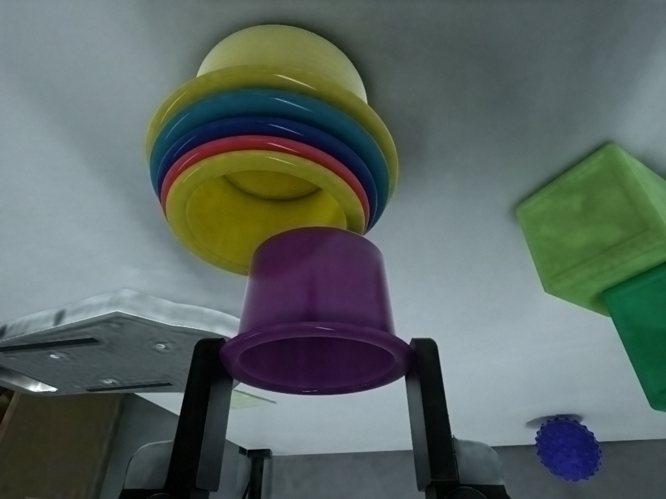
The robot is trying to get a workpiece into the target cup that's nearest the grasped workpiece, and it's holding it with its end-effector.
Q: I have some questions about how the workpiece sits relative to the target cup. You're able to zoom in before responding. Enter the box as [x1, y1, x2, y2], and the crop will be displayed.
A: [110, 60, 520, 470]
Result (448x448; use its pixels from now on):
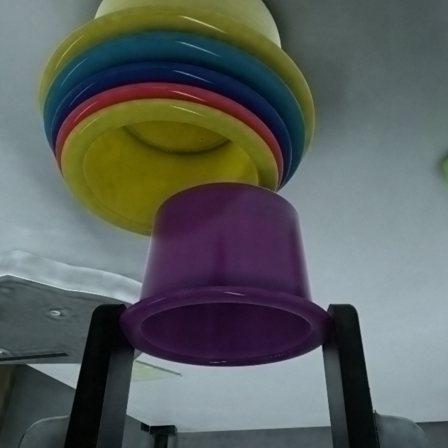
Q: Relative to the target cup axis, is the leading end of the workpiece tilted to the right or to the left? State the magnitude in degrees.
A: 0°
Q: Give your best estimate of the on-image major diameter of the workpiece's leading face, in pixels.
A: 140 px
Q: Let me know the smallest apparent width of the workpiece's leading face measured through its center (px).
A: 77 px
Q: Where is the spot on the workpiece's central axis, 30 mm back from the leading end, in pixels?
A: (226, 307)
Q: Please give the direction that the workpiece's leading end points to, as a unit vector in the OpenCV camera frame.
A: [-0.01, -0.82, 0.58]
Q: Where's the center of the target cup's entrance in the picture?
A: (172, 187)
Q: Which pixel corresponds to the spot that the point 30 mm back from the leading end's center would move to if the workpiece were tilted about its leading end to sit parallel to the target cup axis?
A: (226, 307)
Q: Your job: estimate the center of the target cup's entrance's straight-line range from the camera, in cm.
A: 13.8 cm
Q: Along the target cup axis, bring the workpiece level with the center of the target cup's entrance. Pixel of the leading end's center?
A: (227, 214)
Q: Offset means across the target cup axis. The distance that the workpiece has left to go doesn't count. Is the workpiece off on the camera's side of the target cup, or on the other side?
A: the other side
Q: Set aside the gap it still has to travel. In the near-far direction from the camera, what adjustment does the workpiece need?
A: Move it nearer the camera.
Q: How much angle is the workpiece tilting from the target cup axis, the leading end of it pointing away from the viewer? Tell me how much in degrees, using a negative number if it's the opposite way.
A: 0
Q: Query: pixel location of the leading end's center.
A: (227, 221)
